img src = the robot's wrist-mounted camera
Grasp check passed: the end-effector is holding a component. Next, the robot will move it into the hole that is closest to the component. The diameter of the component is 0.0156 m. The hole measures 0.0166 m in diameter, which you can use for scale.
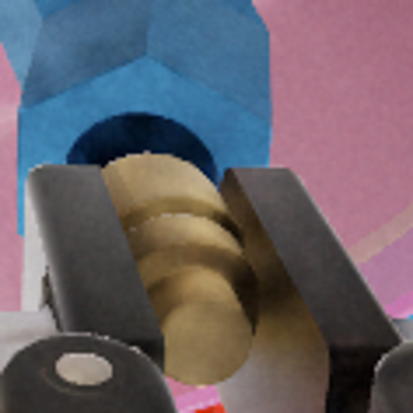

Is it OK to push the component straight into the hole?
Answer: Not yet. Swing the component's tail end 14.1 degrees left and 6.1 degrees away from the camera, pivoting on its leading end. Move the component 0.9 mm left and 3.0 mm away from the camera. Then slide it straight in.
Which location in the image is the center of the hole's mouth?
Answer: x=139, y=184
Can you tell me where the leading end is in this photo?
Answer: x=144, y=225
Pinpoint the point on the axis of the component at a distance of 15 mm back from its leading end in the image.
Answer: x=178, y=294
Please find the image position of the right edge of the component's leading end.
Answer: x=223, y=227
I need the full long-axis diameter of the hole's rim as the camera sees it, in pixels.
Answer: 158
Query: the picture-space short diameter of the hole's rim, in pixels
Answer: 139
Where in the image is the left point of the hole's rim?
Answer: x=60, y=174
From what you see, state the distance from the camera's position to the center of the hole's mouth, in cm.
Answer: 18.8 cm
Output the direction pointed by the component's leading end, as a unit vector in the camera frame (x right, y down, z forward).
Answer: [-0.01, -0.31, 0.95]
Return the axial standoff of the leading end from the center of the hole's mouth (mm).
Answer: 14.3
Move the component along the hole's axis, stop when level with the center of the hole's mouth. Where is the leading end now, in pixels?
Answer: x=151, y=159
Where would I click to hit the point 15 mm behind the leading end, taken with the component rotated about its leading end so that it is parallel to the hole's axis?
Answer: x=135, y=306
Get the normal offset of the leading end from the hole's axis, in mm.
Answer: 3.2
